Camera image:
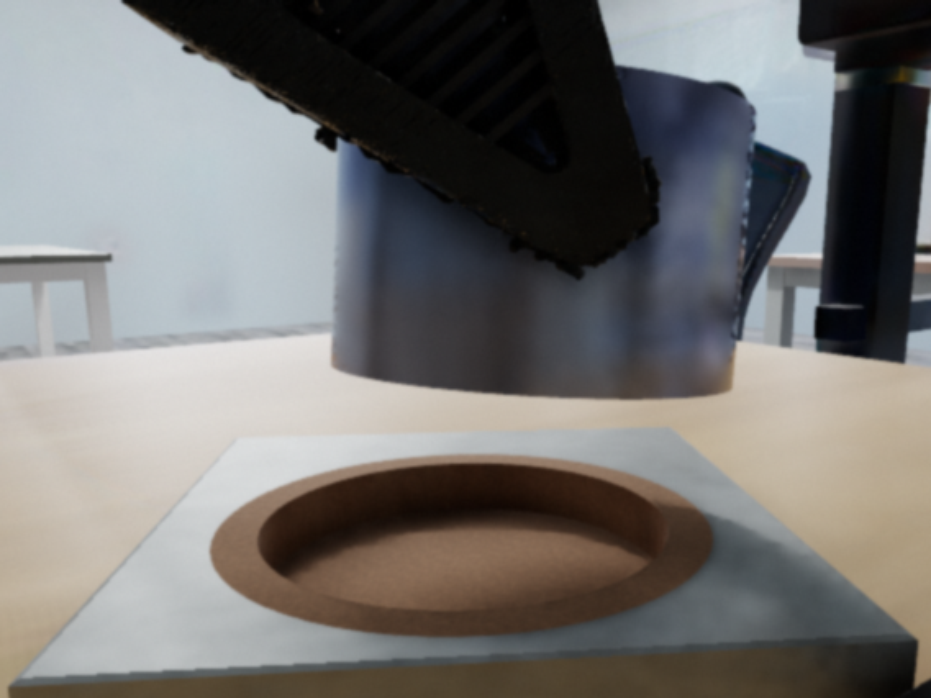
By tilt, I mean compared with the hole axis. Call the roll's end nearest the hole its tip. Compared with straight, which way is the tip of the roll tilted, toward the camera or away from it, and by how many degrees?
Toward the camera, 4°
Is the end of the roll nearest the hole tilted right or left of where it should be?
left
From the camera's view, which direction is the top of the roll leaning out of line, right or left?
Right
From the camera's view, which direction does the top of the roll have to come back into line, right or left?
Left
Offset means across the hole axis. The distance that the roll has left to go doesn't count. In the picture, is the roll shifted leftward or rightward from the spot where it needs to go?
It's shifted rightward.
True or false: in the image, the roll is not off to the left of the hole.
True
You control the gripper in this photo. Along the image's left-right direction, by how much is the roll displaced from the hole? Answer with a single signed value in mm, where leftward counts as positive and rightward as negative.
-14.1 mm
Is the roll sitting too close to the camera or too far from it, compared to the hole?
Too far
